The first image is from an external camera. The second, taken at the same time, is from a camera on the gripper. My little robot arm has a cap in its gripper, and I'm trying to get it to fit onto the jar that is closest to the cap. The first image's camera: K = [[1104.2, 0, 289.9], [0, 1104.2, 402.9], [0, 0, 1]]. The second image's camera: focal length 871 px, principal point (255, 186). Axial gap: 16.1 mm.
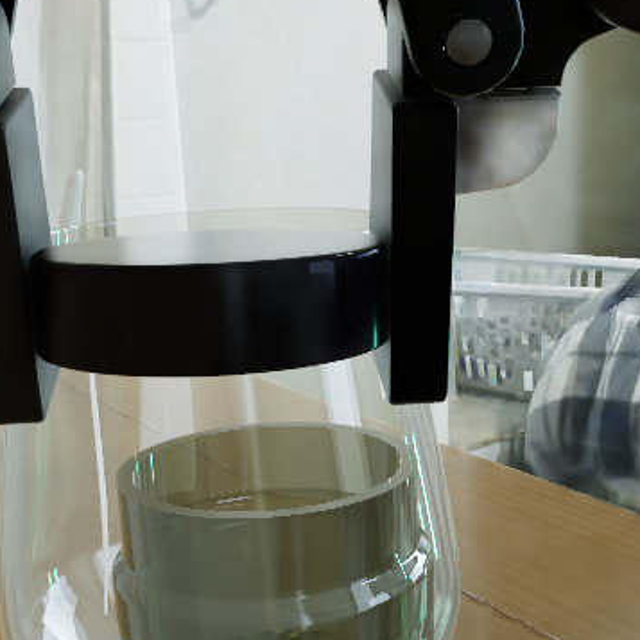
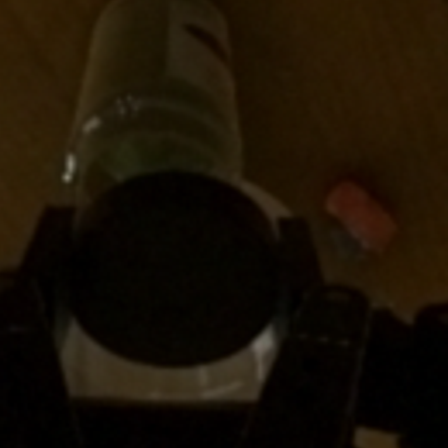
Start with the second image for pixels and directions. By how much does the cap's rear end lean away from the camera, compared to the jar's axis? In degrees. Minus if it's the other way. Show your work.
Leading end at (175, 256)
10 mm back along its center line: (173, 287)
If it were straight, that would be at (175, 286)
The difference has a component of 0.8 px away from the camera
At about 3.81 px/mm, that's 0.8 / 3.81 = 0.2 mm
Its rear end leans asin(0.2 / 10) = 1° that way, so its leading end points toward the camera
=> 1
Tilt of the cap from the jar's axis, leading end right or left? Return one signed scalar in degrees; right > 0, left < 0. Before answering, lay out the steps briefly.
Leading end at (175, 256)
10 mm back along its center line: (173, 287)
If it were straight, that would be at (175, 286)
The difference has a component of 1.2 px left
At about 4.96 px/mm, that's 1.2 / 4.96 = 0.2 mm
Its rear end leans asin(0.2 / 10) = 1° that way, so its leading end points right
=> 1
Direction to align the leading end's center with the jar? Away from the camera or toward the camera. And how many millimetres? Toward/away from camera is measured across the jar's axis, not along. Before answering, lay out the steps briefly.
The second image: leading end at (175, 256), jar at (152, 203)
The first image: leading end at (215, 340), jar at (266, 463)
Let g be the gap along the axis, d the offset away from the second image's camera, and s the offset to the right in the second image
s ≈ 5.4 mm
In the second image it looks 10.8 mm out along the axis: 0.57 g + 0.82 d - 0.02 s = 10.8
In the first image it looks 16.0 mm out along the axis: 0.95 g + 0.31 d = 16.0
Solving: g = 16.2 mm, d = 2.1 mm
=> 2.1 mm toward
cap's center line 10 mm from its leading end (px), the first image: (211, 260)
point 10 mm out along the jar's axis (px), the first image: (261, 388)
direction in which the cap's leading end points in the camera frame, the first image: [0.03, 0.97, 0.24]
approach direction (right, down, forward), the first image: [0.06, 0.96, 0.26]
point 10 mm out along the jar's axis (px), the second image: (151, 230)
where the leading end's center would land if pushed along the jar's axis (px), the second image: (176, 212)
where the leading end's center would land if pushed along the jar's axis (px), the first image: (224, 461)
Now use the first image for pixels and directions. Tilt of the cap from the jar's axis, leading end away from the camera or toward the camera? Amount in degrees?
1° toward
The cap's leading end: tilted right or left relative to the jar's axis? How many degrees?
1° left
